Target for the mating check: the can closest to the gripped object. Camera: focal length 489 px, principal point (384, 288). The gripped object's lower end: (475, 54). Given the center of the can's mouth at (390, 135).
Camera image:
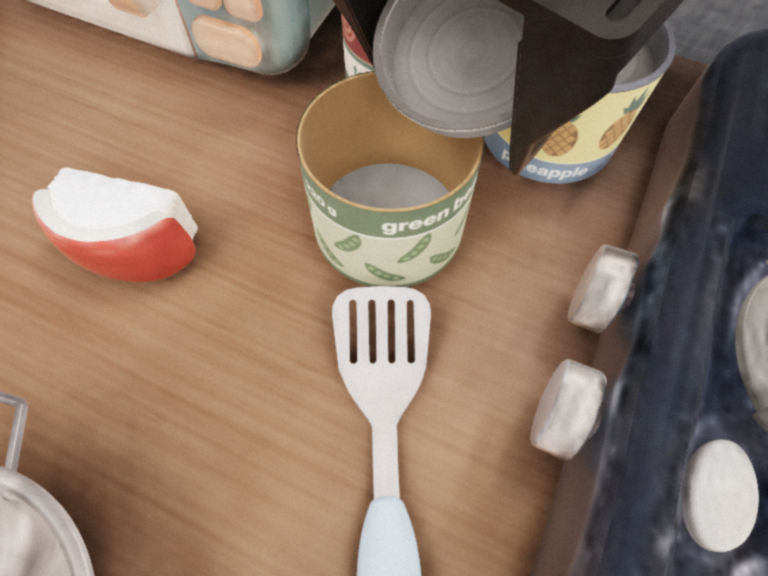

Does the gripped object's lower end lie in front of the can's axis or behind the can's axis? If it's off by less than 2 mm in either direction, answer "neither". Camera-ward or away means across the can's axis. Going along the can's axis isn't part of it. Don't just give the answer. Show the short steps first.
Bottom at (475, 54), can at (390, 135)
Gap along the axis ≈ 14.9 mm
Pushed straight in, it lands at (467, 90)
Its miss has a component of 52.0 px away from the viewer
Scale that way ≈ 2.11 px/mm
Offset = 52.0 / 2.11 = 24.6 mm
=> Behind
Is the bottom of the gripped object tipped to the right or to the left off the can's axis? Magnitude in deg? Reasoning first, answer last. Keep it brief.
Bottom at (475, 54)
10 mm back along its center line: (471, 34)
If it were straight, that would be at (480, 25)
The difference has a component of 8.3 px to the left
At about 3.24 px/mm, that's 8.3 / 3.24 = 2.6 mm
Its upper end leans asin(2.6 / 10) = 15° that way, so its bottom points to the right
=> Right, 15°
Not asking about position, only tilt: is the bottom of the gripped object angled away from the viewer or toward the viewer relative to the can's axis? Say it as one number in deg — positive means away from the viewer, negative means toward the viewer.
20
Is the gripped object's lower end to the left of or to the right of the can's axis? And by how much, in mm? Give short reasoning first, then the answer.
Bottom at (475, 54), can at (390, 135)
Gap along the axis ≈ 14.9 mm
Pushed straight in, it lands at (467, 90)
Its miss has a component of 71.3 px to the right
Scale that way ≈ 2.9 px/mm
Offset = 71.3 / 2.9 = 24.6 mm
=> Right, 24.6 mm
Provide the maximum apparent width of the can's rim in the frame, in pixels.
179 px
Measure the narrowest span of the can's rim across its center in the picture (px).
135 px
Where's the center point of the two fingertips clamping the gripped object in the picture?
(453, 111)
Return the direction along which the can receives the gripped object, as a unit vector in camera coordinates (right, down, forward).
[-0.01, 0.45, 0.89]
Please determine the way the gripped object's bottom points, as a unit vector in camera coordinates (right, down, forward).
[0.29, 0.15, 0.95]
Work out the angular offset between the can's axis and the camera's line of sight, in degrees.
44°
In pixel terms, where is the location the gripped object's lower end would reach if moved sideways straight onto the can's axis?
(391, 99)
